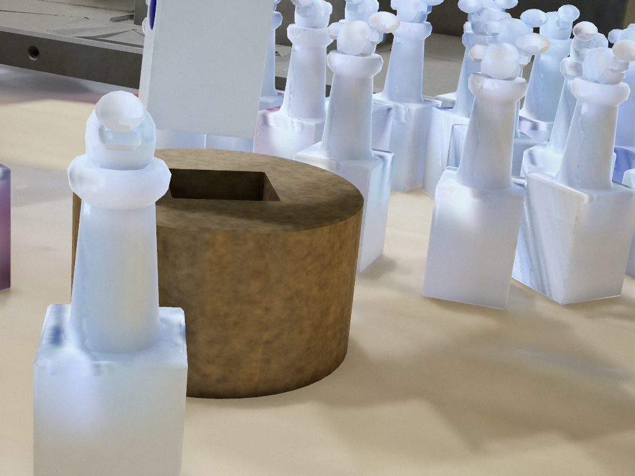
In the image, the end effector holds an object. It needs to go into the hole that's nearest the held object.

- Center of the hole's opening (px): (220, 184)
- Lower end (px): (194, 120)
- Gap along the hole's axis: 15.8 mm
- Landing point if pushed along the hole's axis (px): (190, 187)
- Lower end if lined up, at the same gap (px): (225, 118)
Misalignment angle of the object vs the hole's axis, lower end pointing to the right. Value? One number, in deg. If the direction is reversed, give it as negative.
-4
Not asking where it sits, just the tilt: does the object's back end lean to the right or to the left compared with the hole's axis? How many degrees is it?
Right, 4°
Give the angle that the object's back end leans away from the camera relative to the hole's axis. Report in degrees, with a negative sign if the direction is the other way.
-1
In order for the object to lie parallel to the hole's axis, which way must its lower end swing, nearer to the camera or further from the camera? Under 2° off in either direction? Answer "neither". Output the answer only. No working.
neither
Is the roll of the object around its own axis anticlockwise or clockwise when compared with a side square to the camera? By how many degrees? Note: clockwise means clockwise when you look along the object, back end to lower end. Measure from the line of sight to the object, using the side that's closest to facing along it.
Anticlockwise, 8°
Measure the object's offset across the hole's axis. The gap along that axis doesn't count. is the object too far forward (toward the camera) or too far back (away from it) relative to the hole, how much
too far forward, 4.3 mm
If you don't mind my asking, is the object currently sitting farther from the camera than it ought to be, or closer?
closer
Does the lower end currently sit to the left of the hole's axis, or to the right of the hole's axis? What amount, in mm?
Left, 7.0 mm
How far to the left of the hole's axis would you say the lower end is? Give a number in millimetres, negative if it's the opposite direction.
7.0
